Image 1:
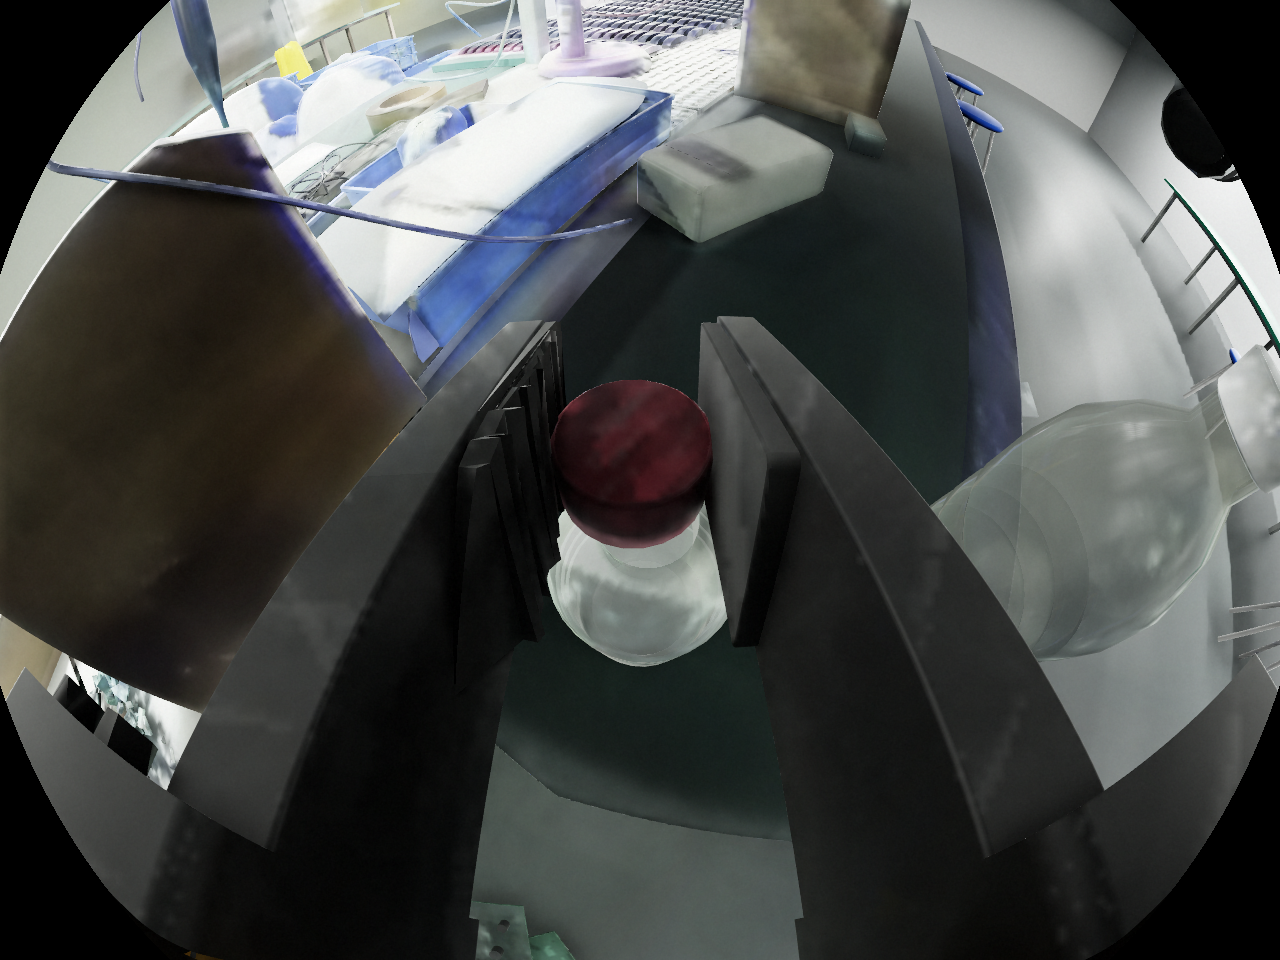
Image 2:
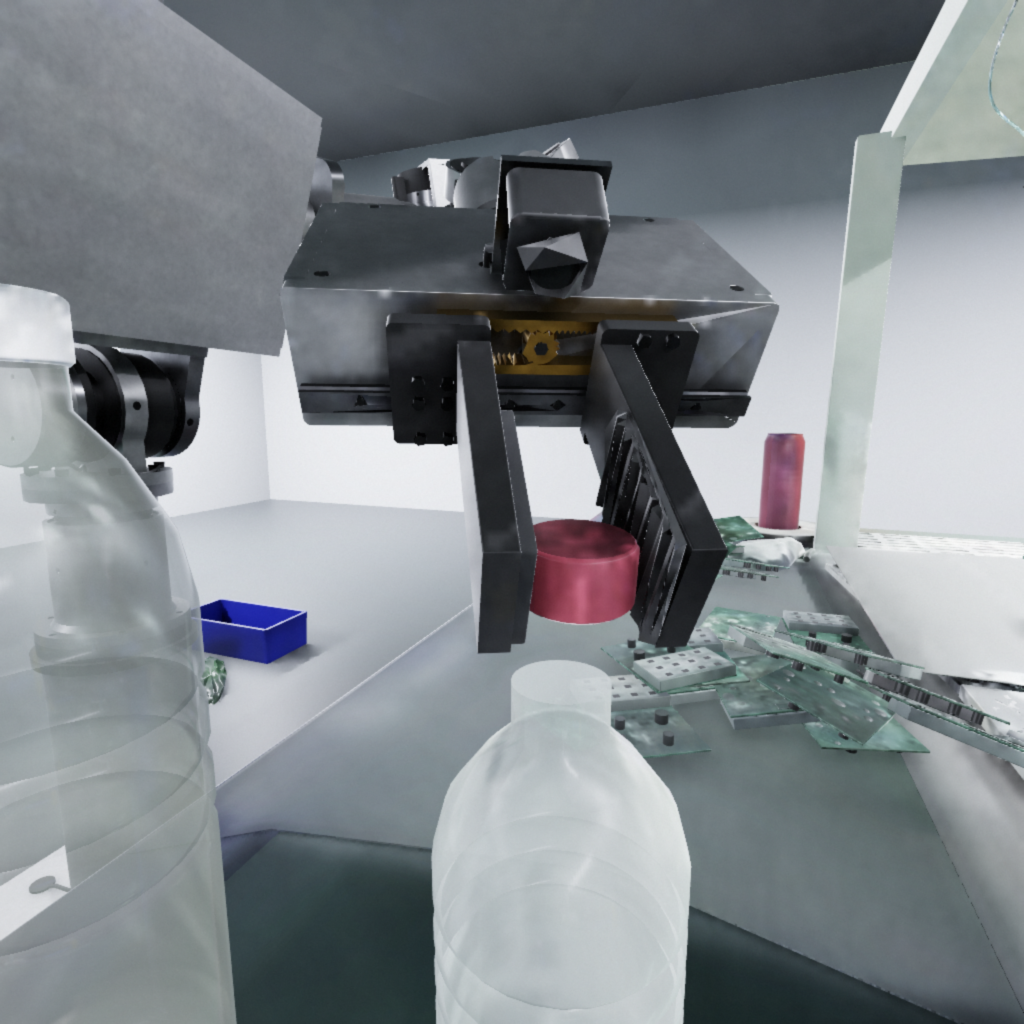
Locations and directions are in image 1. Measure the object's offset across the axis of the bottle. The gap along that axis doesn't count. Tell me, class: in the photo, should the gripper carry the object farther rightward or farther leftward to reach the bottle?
It should carry it farther rightward.
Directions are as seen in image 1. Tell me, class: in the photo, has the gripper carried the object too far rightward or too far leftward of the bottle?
It has carried it too far leftward.
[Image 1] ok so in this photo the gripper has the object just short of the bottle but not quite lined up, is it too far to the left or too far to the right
too far to the left
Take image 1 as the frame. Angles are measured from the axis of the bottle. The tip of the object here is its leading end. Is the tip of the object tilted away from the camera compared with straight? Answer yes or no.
no
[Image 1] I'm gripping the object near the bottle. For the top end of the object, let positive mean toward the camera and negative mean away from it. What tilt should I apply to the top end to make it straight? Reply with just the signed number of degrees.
9
